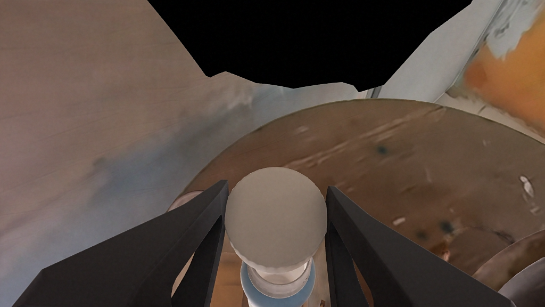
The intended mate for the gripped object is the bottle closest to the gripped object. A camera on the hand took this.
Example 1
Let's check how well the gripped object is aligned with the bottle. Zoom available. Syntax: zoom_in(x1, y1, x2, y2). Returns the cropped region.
zoom_in(220, 107, 420, 307)
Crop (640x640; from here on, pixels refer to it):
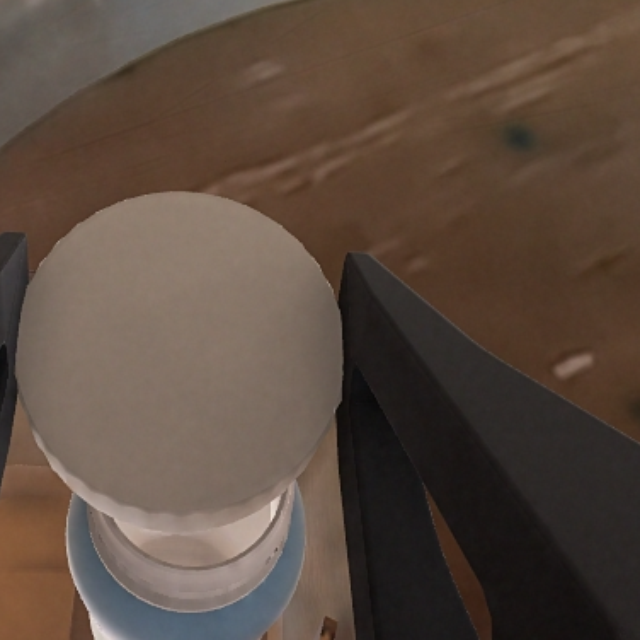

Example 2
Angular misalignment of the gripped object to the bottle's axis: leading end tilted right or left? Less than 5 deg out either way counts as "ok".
ok

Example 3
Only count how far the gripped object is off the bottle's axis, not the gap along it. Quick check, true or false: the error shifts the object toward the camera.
True

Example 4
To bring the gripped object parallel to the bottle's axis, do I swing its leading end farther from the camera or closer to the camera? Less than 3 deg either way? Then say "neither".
closer

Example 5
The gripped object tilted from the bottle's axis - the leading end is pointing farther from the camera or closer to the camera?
farther
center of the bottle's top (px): [192, 469]
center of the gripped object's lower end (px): [177, 371]
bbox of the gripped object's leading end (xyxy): [24, 231, 330, 533]
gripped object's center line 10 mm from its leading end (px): [179, 348]
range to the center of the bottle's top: 18.6 cm
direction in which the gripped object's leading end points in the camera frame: [-0.01, 0.48, 0.88]
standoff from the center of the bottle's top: 48 mm
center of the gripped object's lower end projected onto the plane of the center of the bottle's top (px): [171, 480]
